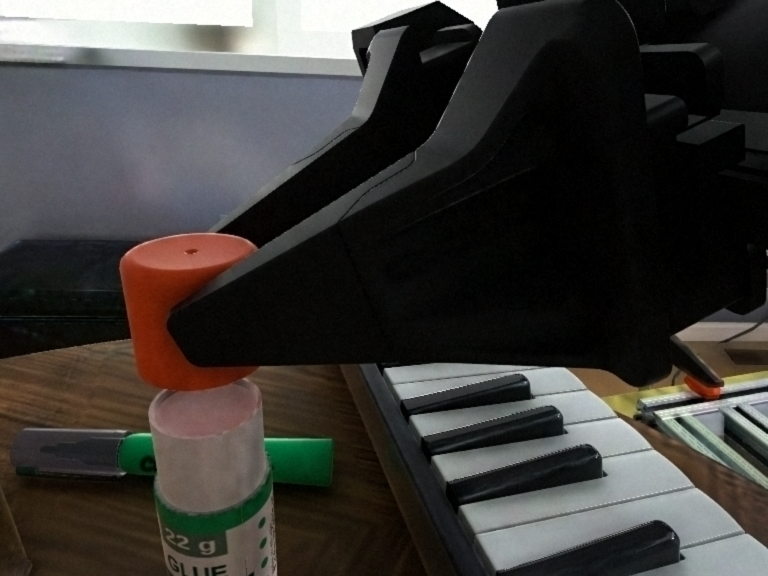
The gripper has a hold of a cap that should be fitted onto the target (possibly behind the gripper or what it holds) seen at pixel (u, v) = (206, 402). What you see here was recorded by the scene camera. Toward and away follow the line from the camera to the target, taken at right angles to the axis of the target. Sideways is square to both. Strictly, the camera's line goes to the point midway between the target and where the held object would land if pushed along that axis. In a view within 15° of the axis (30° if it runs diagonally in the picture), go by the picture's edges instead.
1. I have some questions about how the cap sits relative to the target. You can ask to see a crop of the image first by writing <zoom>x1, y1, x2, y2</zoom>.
<zoom>70, 190, 390, 510</zoom>
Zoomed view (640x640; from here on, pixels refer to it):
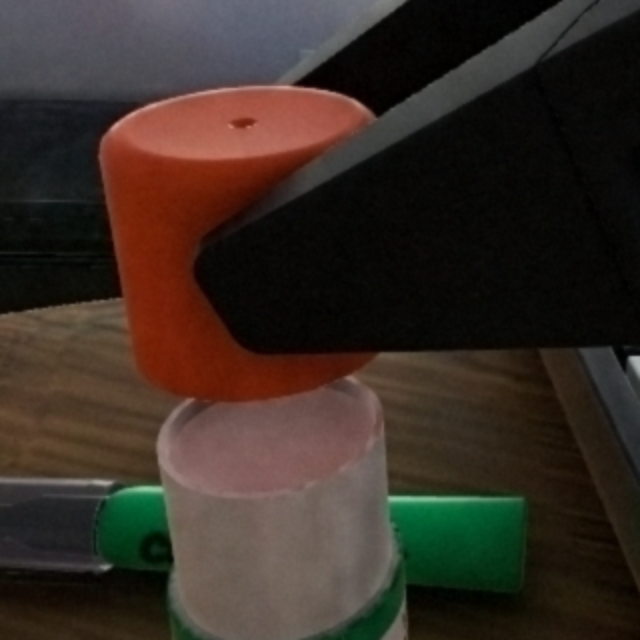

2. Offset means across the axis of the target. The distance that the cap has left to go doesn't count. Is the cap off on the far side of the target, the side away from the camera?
Yes

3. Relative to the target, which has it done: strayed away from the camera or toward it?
away

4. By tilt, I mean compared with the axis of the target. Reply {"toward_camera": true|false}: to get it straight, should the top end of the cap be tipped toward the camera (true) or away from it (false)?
{"toward_camera": true}

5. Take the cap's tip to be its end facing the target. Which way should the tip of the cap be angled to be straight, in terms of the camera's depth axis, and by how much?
Away from the camera, 2°

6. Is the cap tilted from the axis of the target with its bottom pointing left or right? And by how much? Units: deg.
Right, 1 degree

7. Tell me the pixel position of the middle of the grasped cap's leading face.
(269, 333)

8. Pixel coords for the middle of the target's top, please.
(273, 425)

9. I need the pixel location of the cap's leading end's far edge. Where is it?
(263, 278)

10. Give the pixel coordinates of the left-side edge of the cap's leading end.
(134, 353)

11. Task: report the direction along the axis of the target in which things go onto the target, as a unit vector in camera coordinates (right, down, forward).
[-0.05, 0.91, 0.41]

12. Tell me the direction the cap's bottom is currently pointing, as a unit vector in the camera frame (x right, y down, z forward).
[-0.02, 0.92, 0.39]

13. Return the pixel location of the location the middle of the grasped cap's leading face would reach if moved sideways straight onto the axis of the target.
(264, 343)

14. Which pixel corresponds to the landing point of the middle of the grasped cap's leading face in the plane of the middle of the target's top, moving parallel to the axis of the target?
(278, 414)
